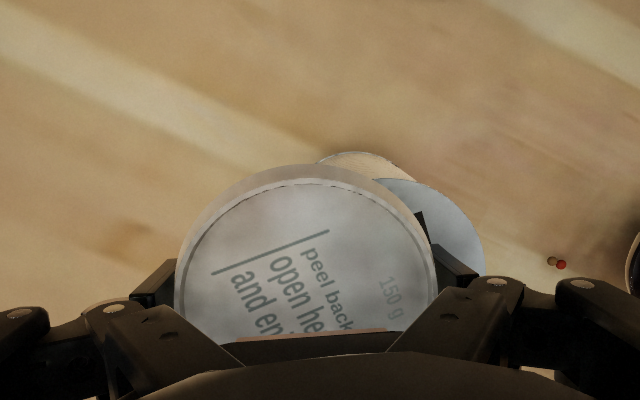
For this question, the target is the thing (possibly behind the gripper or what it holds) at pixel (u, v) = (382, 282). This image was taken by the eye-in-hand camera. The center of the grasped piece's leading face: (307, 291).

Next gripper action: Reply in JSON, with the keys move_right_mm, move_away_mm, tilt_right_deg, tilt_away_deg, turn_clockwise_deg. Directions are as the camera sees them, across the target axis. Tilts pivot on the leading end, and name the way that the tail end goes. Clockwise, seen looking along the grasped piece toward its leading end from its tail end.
{"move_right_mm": 24.8, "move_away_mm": 13.1, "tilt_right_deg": 0, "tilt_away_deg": -4, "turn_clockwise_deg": 0}

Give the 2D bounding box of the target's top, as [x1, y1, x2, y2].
[276, 177, 486, 377]

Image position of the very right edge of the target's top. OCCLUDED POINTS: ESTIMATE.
(485, 254)

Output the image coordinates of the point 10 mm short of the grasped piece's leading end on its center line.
(308, 307)

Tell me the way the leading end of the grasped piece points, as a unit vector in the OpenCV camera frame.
[-0.06, -0.26, 0.96]

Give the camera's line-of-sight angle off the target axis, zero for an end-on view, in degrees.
24°

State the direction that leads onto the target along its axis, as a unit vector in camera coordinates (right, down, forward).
[-0.04, -0.19, 0.98]

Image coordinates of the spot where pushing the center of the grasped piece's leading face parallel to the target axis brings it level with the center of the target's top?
(306, 267)

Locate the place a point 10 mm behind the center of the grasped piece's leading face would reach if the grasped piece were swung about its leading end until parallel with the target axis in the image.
(307, 305)
